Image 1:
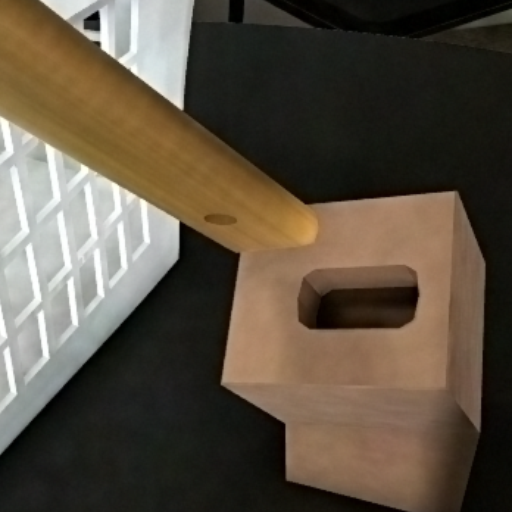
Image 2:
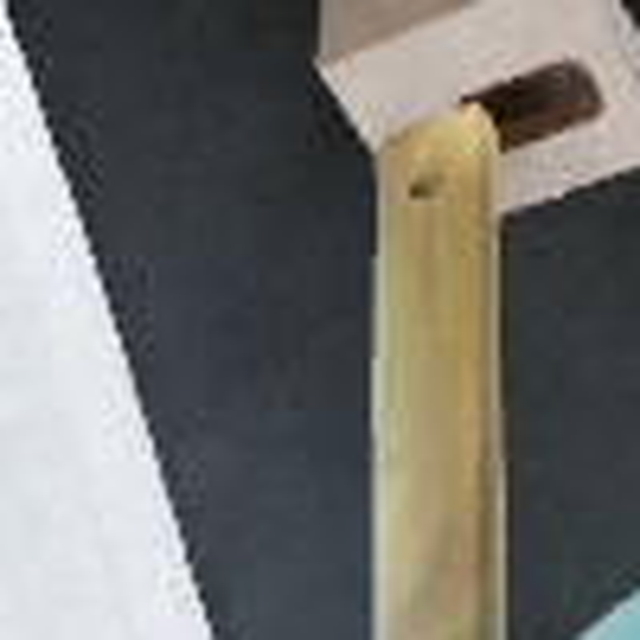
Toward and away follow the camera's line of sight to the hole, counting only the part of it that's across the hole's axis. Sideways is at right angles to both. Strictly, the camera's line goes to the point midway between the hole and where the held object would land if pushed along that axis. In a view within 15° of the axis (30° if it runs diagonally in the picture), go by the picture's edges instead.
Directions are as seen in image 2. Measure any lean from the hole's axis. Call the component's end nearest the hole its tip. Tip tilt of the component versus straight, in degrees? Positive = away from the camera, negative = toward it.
-8.1°
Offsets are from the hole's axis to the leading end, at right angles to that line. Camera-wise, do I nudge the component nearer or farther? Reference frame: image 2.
farther
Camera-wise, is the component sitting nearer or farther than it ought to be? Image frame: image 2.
nearer
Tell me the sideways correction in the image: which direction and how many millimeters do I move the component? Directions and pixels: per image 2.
Right, 15 mm
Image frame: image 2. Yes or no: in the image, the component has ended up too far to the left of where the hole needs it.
Yes
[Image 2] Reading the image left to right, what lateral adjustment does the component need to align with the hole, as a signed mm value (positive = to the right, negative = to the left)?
+15 mm
